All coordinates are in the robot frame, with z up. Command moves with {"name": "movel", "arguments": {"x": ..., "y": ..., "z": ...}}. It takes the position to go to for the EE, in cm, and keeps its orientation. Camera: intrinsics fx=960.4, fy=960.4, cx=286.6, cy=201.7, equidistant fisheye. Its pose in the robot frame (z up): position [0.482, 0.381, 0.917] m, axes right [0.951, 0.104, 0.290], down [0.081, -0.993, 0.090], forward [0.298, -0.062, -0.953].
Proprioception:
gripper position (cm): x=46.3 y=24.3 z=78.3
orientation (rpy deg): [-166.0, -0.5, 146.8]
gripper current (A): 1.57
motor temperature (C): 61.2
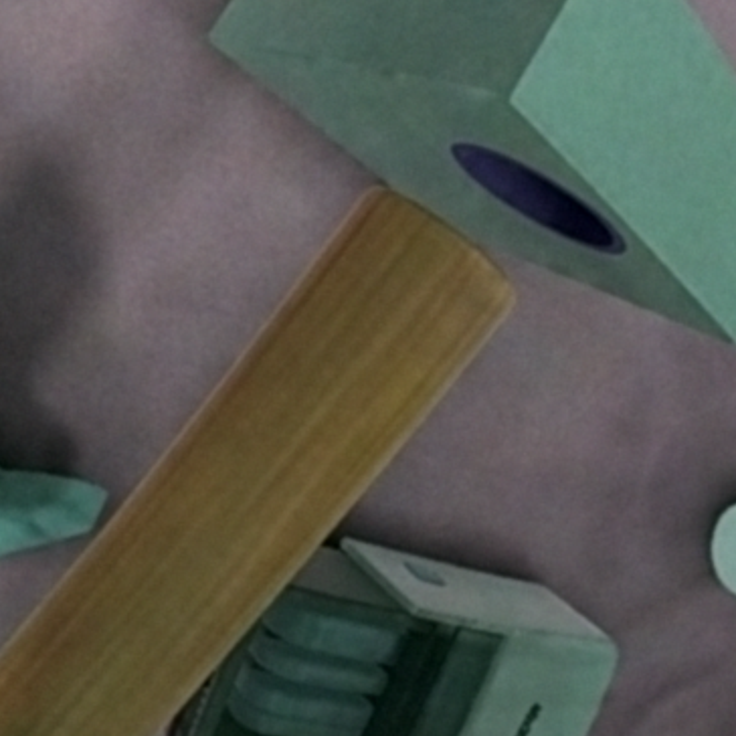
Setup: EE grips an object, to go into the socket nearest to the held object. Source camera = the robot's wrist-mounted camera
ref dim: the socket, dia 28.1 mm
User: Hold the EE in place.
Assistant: {"name": "movel", "arguments": {"x": 46.3, "y": 24.3, "z": 78.3}}
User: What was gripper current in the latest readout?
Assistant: 1.57 A
